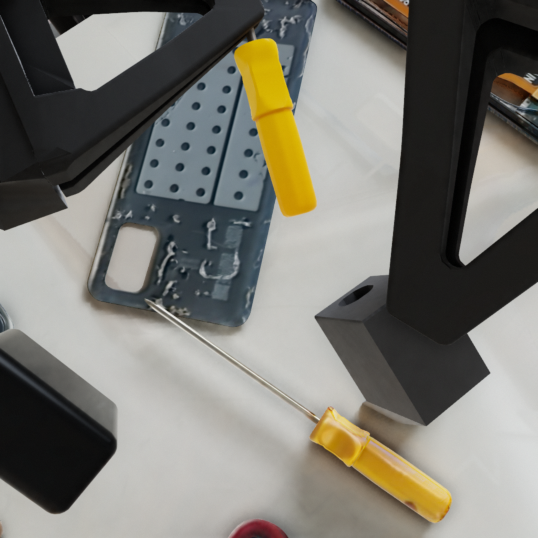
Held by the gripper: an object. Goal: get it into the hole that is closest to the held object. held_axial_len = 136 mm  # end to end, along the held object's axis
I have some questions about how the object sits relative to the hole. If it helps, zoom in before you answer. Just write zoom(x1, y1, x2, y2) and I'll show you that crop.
zoom(190, 60, 480, 350)
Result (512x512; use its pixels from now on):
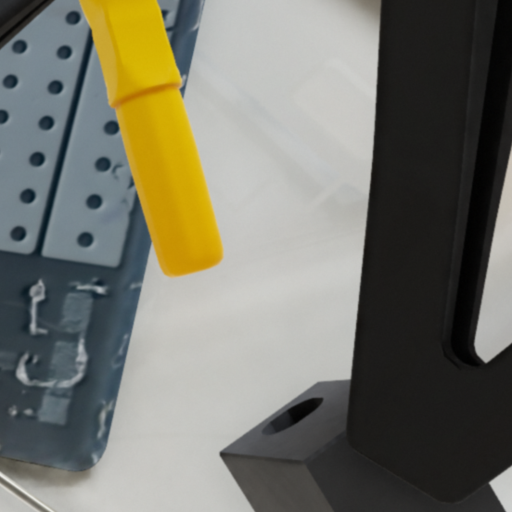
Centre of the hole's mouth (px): (292, 416)
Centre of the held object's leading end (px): (195, 272)
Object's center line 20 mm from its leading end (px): (163, 159)
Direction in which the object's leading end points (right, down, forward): [0.28, 0.96, 0.07]
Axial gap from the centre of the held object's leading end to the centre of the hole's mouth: 30.7 mm
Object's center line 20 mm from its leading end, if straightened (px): (134, 171)
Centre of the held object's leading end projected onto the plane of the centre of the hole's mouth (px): (287, 422)
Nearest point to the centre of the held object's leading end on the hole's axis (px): (201, 268)
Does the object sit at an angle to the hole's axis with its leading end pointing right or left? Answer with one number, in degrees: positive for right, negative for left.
-15.7
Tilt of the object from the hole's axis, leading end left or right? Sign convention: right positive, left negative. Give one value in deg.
-15.7
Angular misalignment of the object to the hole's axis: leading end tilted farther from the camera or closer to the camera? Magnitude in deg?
3.9° closer
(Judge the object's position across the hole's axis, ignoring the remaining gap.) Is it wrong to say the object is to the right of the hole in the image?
Yes
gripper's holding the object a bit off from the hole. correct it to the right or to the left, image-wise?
to the right
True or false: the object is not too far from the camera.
True
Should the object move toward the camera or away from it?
away
